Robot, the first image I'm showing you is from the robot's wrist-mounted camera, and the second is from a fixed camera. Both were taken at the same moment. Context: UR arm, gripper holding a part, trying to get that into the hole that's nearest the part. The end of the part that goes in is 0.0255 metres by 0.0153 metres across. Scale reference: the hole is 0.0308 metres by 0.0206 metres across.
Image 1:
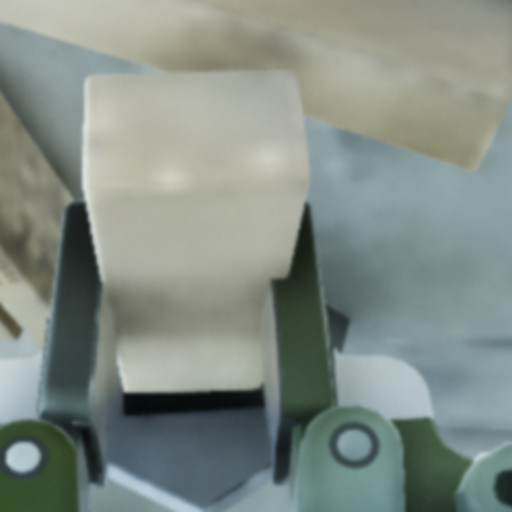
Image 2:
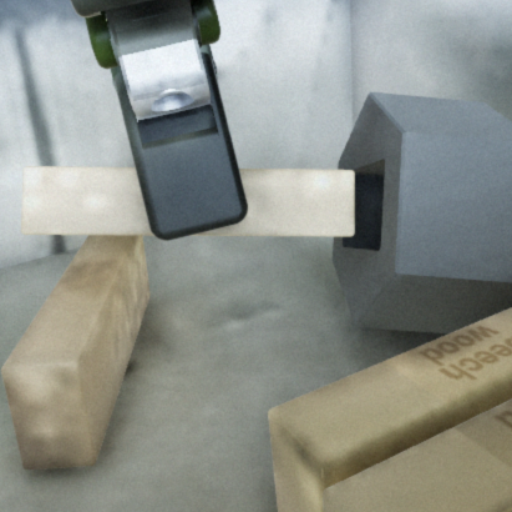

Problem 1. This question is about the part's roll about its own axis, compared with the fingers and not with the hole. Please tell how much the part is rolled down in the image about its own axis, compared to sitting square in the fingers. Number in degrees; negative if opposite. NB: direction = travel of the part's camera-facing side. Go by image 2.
-1

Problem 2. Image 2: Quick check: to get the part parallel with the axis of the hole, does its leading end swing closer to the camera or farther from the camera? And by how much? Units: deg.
0°
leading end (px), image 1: [191, 353]
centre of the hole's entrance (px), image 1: [193, 358]
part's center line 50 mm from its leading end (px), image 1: [184, 230]
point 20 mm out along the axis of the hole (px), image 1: [190, 327]
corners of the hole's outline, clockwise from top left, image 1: [110, 312], [269, 302], [278, 405], [113, 416]
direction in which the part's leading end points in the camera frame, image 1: [0.06, 0.53, 0.85]
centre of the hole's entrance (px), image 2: [361, 207]
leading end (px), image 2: [340, 203]
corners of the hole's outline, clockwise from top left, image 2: [346, 172], [385, 158], [380, 251], [341, 247]
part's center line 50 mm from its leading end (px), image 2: [136, 200]
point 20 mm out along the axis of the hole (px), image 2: [281, 200]
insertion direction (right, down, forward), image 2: [1.00, 0.08, 0.04]
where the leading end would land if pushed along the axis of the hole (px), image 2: [362, 205]
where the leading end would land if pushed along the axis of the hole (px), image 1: [191, 361]

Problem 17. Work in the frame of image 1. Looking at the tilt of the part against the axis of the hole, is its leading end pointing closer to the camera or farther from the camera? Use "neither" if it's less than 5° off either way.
neither

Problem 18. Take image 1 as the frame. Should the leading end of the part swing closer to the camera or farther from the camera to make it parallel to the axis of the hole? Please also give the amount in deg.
farther, 4°
